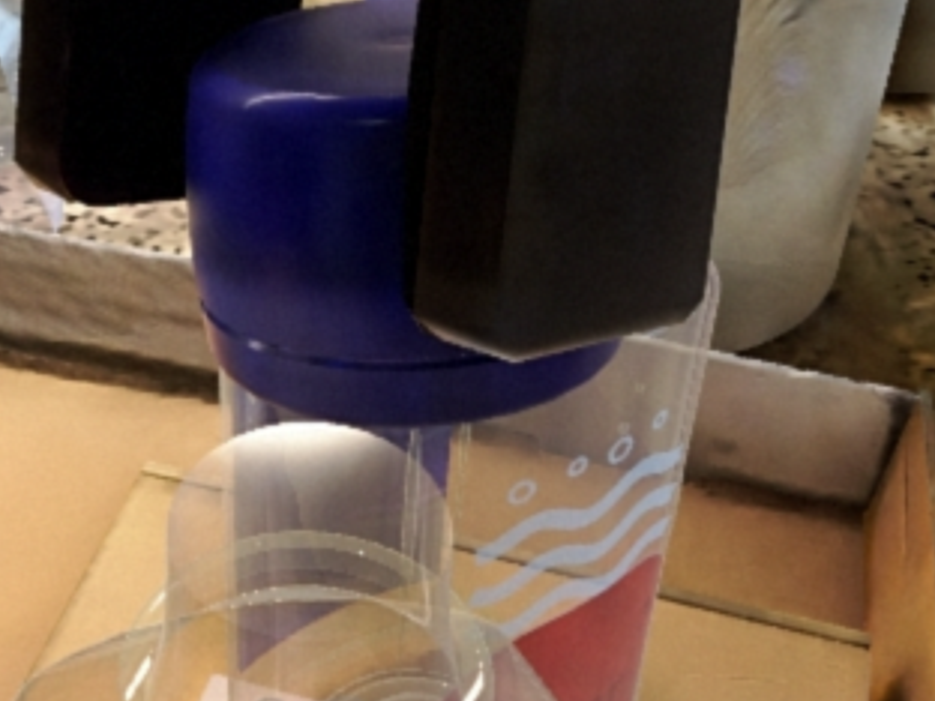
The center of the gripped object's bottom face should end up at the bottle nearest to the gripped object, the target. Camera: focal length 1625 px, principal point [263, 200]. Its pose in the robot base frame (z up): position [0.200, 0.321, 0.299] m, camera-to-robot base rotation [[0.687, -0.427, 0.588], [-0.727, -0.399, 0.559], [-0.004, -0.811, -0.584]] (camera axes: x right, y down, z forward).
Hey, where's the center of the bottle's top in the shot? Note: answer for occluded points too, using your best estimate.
[310, 523]
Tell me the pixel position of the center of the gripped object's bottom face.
[416, 332]
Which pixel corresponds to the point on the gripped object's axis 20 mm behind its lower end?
[401, 64]
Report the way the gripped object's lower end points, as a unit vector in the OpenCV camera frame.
[0.08, 0.93, 0.35]
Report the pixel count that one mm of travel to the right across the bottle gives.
12.7
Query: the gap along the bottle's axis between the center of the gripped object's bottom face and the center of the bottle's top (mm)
19.5 mm
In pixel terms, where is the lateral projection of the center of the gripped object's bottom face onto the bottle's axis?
[313, 334]
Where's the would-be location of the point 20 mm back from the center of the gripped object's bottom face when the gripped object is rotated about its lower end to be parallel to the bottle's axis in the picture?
[431, 96]
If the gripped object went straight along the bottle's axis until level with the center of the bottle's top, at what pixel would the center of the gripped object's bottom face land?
[403, 521]
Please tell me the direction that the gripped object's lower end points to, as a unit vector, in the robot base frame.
[-0.14, -0.24, -0.96]
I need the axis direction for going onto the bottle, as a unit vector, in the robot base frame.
[0.00, 0.00, -1.00]
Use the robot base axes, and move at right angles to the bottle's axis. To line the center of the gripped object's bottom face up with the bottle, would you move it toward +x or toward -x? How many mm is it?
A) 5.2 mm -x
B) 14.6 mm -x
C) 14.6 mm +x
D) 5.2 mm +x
A
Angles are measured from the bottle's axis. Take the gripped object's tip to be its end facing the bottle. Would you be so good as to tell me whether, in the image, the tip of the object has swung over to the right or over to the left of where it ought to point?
It has swung 6° over to the right.
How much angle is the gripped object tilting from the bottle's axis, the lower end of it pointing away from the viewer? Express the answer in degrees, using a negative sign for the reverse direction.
-15
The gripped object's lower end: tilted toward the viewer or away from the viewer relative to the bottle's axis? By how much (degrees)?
Toward, 15°
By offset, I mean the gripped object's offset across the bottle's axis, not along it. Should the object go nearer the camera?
Yes
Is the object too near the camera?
No
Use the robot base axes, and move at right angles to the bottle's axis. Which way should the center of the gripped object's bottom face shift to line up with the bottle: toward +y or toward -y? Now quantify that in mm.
+y, 5.2 mm
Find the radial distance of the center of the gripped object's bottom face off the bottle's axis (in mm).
7.4 mm
